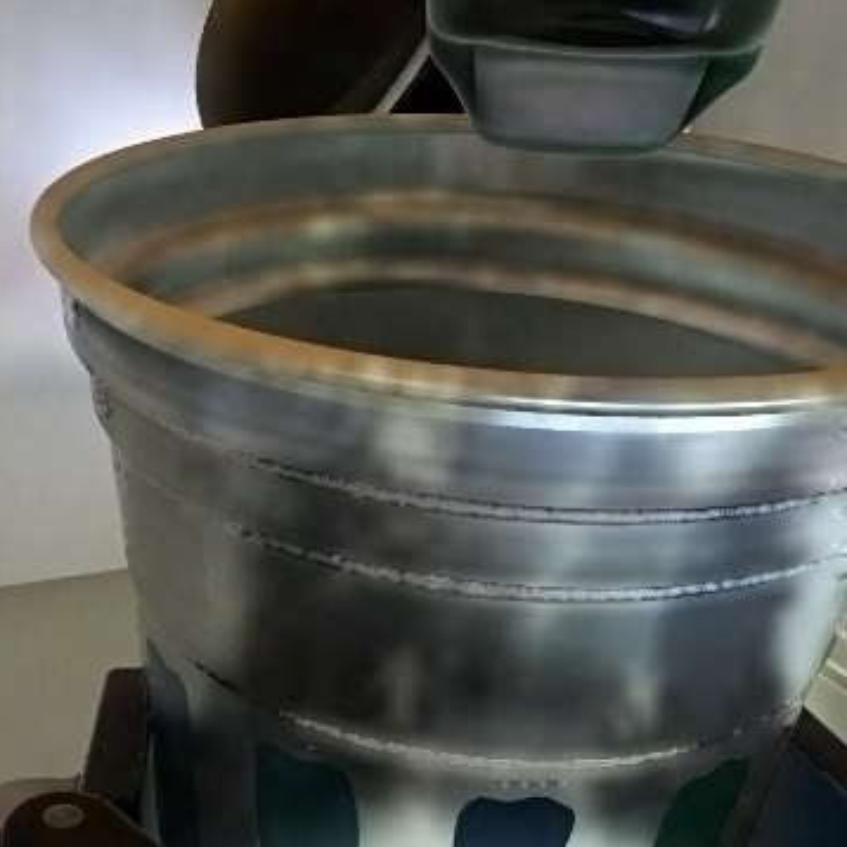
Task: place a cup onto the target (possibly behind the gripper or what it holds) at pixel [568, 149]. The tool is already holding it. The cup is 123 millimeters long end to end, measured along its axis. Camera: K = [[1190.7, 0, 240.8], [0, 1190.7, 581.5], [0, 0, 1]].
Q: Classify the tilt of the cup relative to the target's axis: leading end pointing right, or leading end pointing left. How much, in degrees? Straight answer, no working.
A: Right, 0.6°

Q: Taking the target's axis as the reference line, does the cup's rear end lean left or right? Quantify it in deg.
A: Left, 0.6°

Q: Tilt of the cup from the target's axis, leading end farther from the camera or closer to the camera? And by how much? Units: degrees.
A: Closer, 3.8°

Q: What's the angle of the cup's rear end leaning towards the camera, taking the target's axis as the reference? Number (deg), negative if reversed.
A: -3.8

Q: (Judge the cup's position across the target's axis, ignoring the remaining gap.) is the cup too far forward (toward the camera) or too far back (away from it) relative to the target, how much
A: too far back, 3.0 mm

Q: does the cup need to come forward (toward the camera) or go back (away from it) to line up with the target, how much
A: forward, 3.0 mm

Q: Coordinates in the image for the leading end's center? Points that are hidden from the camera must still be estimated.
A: x=513, y=201

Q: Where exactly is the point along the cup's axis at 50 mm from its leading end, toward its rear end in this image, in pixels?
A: x=457, y=616

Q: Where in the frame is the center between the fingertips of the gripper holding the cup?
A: x=420, y=708

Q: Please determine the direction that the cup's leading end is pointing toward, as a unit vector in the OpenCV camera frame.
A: [0.02, -0.85, -0.53]

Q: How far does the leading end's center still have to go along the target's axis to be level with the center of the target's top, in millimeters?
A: 5.5 mm

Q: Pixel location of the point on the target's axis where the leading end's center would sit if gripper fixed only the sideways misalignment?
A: x=559, y=209

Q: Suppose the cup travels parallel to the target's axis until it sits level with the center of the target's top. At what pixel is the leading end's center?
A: x=520, y=142
